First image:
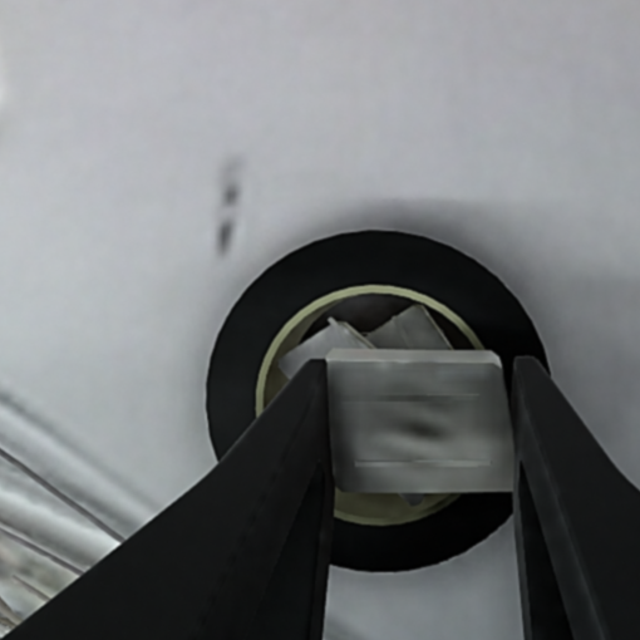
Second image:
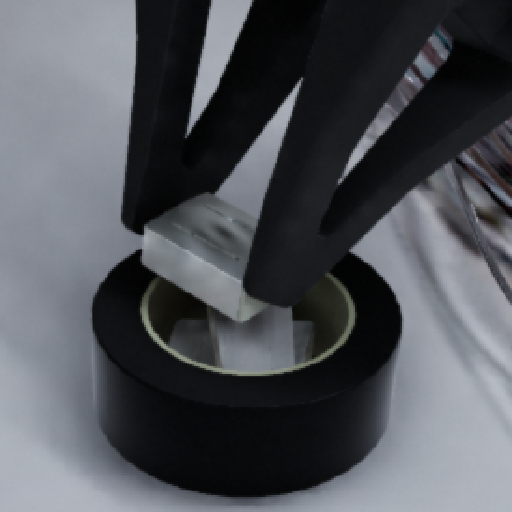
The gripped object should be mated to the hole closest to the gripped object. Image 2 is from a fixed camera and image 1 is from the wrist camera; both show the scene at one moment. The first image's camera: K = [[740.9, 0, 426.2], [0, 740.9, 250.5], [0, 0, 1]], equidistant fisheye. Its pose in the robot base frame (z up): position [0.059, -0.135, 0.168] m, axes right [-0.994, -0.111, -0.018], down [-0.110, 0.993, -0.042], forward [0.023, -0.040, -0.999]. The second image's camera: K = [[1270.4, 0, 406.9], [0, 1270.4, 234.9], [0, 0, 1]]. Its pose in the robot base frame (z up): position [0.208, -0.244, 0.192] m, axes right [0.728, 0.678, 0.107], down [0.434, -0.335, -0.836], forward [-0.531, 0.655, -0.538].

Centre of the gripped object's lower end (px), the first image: x=423, y=411
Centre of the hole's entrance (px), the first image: x=376, y=408
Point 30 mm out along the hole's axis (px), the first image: x=354, y=450
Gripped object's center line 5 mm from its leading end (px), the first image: x=422, y=421
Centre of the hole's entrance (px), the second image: x=249, y=307
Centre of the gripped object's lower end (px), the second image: x=218, y=273
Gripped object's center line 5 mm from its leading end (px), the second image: x=221, y=250
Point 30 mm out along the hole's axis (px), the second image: x=256, y=167
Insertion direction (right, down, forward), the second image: [-0.11, 0.84, 0.54]
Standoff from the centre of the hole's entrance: 3.9 mm
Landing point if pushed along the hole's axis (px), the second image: x=218, y=290
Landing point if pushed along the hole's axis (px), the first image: x=424, y=407
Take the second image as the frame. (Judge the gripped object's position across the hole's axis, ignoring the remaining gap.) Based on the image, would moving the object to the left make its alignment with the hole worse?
Yes
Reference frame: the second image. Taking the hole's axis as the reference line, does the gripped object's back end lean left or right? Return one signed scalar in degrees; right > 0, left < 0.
+5
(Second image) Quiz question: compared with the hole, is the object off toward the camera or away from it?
Away from it
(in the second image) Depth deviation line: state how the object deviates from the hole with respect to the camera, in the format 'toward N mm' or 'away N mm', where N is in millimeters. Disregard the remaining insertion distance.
away 4.9 mm
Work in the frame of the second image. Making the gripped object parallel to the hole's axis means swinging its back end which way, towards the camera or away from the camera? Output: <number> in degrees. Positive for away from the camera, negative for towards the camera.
-5
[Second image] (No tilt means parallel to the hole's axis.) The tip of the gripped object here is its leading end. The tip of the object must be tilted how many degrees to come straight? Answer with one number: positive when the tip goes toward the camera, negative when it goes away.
-5°
